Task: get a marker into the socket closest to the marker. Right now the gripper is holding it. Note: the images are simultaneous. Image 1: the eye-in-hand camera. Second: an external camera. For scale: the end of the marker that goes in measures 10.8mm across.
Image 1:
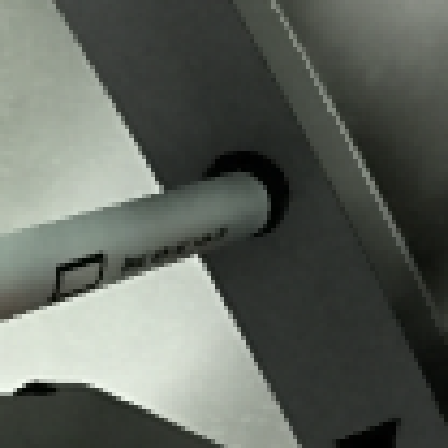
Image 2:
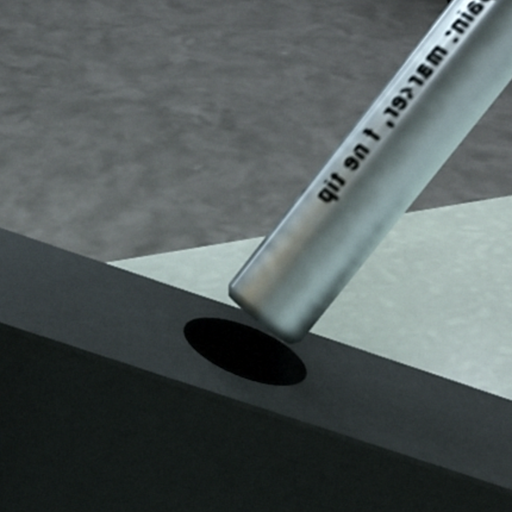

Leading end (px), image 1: x=244, y=203
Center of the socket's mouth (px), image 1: x=244, y=195
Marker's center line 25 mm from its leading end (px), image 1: x=163, y=228
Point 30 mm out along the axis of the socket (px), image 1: x=214, y=267
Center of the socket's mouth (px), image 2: x=245, y=350
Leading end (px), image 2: x=259, y=320
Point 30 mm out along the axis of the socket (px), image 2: x=343, y=112
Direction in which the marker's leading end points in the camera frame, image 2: [-0.61, 0.77, 0.18]
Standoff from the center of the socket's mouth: 4.5 mm
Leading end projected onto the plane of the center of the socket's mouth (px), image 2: x=245, y=352
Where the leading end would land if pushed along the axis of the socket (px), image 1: x=247, y=193

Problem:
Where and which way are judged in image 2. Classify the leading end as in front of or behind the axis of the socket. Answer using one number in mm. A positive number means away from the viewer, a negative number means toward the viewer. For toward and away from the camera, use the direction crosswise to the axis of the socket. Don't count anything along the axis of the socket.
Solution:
-0.7

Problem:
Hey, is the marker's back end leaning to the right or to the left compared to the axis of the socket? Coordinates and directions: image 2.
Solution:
Right

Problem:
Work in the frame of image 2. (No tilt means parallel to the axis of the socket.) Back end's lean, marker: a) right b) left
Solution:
a

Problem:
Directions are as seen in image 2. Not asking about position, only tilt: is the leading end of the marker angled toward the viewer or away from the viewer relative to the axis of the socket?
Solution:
Toward

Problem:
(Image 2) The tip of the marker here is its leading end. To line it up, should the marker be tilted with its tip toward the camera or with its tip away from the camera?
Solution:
Tilt it 17° with its tip away from the camera.

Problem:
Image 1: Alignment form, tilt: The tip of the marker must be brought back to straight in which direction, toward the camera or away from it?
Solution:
The tip must be brought back 2° toward the camera.
